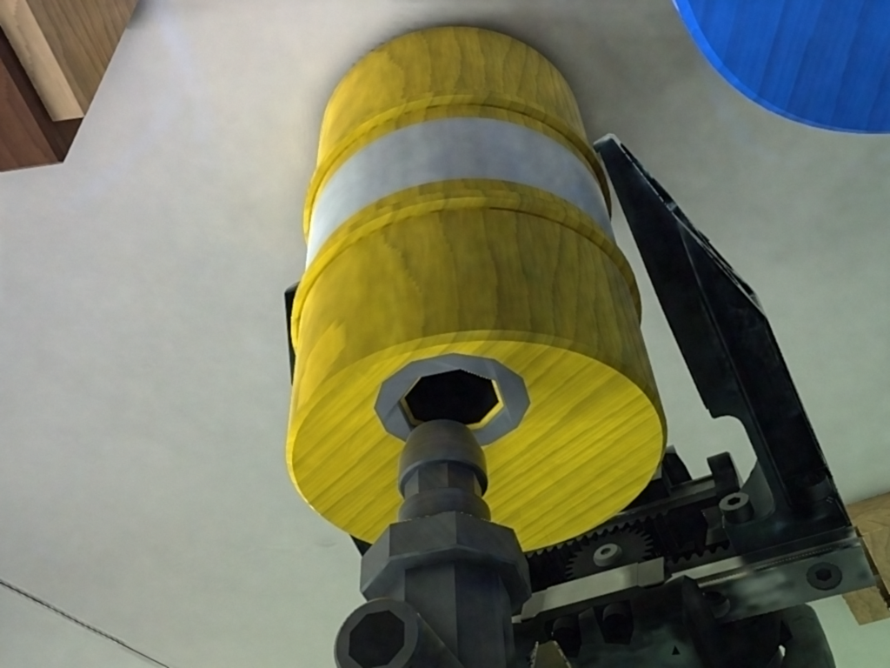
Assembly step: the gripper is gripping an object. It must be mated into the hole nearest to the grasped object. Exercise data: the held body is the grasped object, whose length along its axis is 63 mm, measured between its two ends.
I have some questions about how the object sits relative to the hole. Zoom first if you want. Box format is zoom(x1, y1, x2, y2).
zoom(270, 220, 690, 640)
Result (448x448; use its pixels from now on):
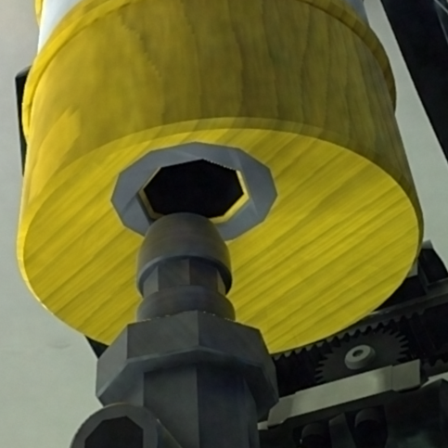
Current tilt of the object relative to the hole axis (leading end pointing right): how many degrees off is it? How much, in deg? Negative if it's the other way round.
1
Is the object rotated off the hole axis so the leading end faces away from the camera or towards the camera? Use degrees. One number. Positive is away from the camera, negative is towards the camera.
4
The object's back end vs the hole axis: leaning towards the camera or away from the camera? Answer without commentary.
Towards
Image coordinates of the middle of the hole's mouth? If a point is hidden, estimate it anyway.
(193, 197)
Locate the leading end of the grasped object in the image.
(182, 235)
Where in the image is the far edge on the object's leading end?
(184, 261)
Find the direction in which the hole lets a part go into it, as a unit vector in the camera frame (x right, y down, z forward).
[-0.05, -0.72, 0.69]
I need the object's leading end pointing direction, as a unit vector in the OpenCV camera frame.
[-0.03, -0.67, 0.74]
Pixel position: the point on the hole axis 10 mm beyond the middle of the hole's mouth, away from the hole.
(198, 258)
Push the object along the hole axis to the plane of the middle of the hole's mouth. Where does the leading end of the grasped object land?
(180, 198)
